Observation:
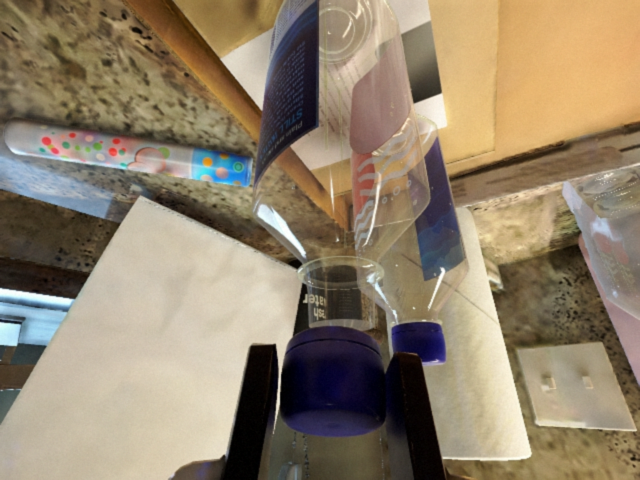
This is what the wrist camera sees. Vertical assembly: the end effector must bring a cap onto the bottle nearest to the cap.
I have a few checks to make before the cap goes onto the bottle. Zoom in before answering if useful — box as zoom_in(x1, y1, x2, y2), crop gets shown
zoom_in(240, 290, 390, 440)
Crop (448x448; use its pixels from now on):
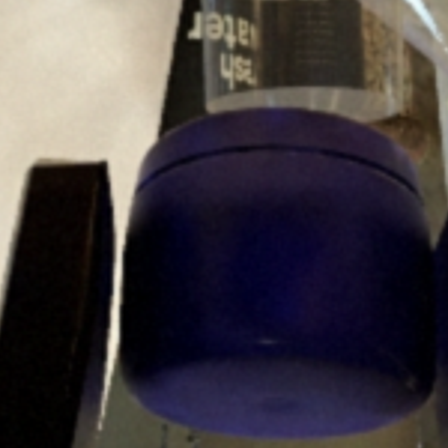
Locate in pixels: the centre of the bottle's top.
(303, 109)
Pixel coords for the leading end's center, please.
(277, 175)
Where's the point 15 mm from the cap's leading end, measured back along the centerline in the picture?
(276, 323)
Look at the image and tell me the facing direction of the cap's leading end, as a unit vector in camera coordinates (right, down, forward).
[0.03, -0.70, 0.71]
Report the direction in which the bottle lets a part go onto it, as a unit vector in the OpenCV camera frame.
[0.00, -0.90, 0.44]
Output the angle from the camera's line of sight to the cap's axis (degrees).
64°
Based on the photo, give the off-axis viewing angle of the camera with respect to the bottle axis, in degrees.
79°
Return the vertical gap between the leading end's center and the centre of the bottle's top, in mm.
8 mm
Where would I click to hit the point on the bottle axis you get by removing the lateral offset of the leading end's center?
(305, 179)
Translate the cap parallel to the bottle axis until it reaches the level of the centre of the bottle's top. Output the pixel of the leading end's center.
(276, 103)
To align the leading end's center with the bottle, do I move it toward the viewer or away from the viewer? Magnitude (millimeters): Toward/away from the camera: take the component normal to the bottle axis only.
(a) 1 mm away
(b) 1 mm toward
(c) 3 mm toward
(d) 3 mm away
d
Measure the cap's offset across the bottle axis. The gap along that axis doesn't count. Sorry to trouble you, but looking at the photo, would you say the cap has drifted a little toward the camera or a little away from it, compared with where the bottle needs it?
toward
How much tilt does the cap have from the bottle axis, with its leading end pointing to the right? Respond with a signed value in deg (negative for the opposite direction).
1
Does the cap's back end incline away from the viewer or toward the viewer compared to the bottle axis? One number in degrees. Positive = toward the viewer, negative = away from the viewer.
19
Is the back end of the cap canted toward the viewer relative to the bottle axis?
Yes
